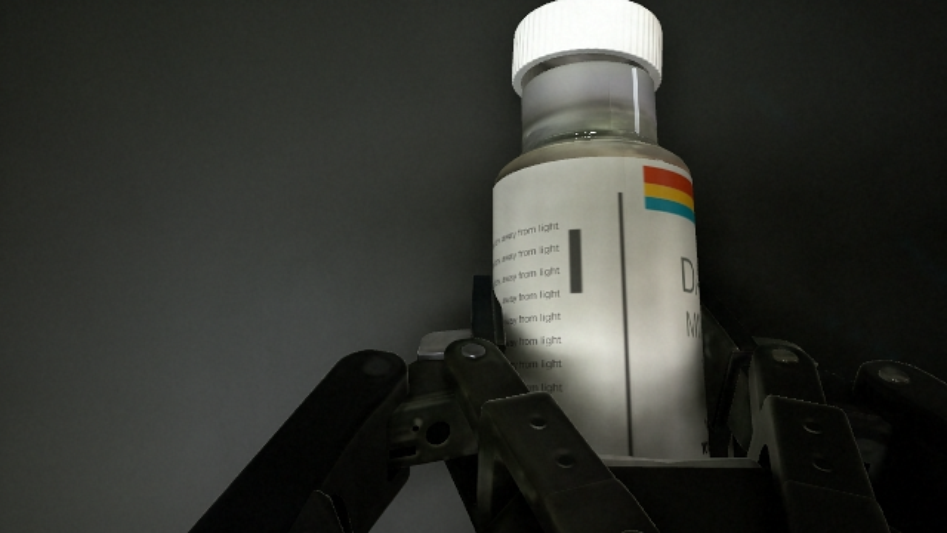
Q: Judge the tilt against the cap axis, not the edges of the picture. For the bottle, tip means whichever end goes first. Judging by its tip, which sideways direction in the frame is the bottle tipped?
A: Left
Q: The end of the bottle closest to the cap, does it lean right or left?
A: It leans left.
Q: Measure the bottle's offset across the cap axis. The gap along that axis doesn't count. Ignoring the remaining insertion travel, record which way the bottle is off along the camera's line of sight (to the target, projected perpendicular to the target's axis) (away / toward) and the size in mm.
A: Toward, 2 mm
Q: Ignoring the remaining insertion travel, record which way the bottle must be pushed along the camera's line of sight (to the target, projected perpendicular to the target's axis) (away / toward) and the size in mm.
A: Away, 2 mm
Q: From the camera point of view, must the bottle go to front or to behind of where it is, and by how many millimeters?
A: To behind, 2 mm
